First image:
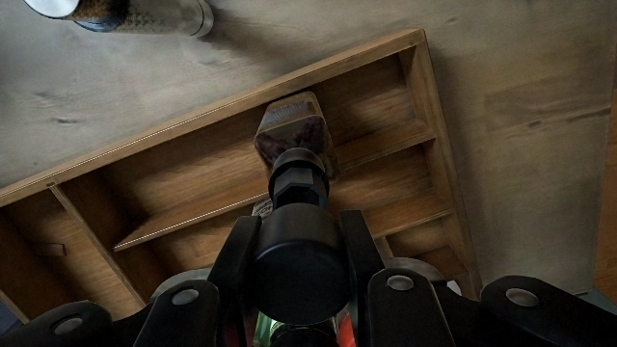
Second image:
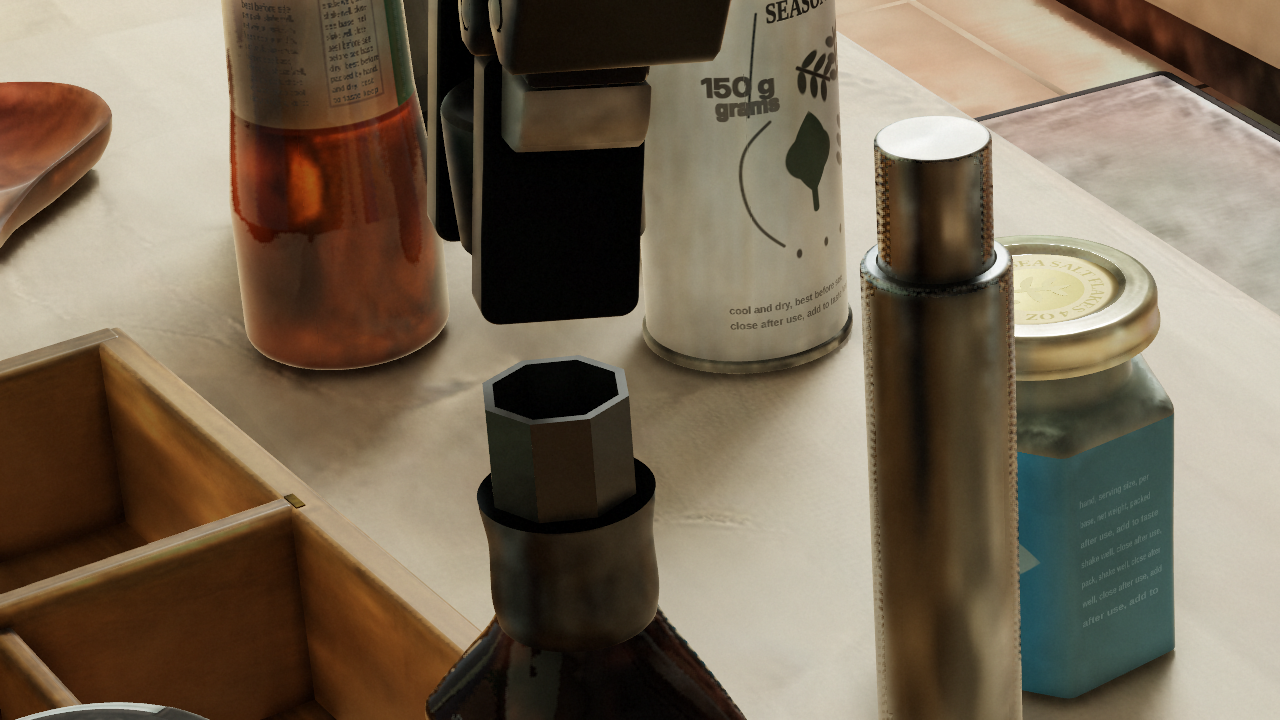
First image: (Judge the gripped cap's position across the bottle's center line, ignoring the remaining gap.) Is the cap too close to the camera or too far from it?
Too close

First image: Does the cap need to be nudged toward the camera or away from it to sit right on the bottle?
Away from it
